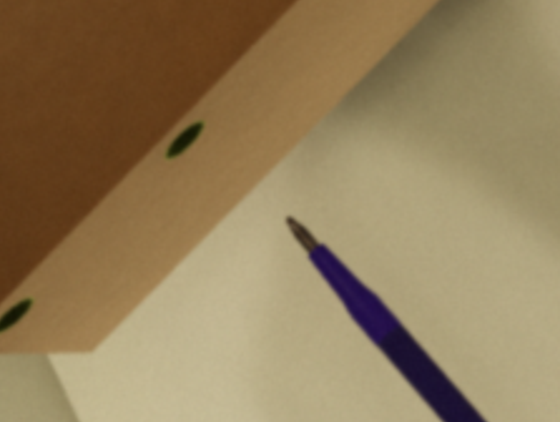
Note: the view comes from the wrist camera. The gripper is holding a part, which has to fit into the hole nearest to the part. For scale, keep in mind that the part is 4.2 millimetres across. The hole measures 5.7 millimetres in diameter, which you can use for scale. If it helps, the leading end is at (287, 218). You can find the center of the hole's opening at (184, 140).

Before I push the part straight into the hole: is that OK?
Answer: No. Swing the part's rear end 4° right and 8° away from the camera, pivoting on its leading end. Move the part 2.2 mm left and 7.4 mm towards the camera. Then push it straight in.
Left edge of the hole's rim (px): (167, 157)
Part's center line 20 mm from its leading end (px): (393, 339)
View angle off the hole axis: 74°
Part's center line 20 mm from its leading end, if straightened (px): (403, 335)
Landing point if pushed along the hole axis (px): (210, 140)
